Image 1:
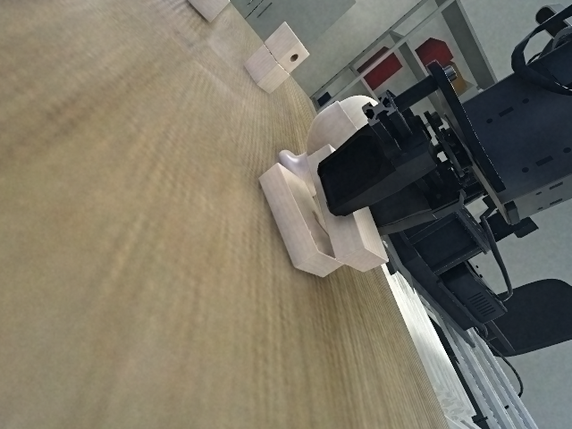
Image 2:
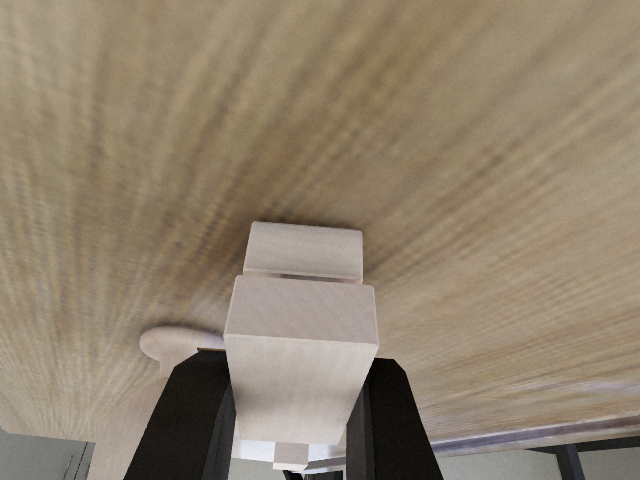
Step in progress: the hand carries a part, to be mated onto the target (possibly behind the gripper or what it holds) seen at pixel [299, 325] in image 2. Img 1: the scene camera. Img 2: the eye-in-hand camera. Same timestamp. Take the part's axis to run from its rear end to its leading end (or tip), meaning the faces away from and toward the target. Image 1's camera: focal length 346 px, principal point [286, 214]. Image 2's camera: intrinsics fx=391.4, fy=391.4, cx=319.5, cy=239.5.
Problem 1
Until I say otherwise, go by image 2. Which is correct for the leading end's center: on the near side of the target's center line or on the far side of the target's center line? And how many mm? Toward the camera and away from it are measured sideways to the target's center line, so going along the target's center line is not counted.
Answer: Near side, 10 mm
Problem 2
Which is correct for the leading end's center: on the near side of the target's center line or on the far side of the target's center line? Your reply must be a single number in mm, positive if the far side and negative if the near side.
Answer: -10
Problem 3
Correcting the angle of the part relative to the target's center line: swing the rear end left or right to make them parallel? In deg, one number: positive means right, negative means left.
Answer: -1
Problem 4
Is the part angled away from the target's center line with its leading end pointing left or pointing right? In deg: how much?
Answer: Left, 1 deg
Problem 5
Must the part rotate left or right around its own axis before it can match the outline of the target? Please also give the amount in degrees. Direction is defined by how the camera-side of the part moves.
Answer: Left, 1 deg
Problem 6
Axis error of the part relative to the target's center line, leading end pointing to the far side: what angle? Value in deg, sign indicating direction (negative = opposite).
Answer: 9
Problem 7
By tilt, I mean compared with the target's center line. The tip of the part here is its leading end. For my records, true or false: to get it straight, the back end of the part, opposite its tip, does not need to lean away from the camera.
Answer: False
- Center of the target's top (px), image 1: [310, 211]
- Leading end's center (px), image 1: [333, 213]
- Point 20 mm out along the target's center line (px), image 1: [340, 189]
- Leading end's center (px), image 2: [298, 348]
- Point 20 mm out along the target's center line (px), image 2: [293, 394]
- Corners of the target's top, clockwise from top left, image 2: [240, 270], [365, 280], [337, 360], [256, 354]
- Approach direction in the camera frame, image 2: [0.05, -0.82, 0.57]
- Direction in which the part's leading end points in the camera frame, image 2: [0.02, -0.72, 0.69]
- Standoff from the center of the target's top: 10 mm
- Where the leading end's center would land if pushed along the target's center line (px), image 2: [301, 311]
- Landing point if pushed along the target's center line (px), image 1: [317, 225]
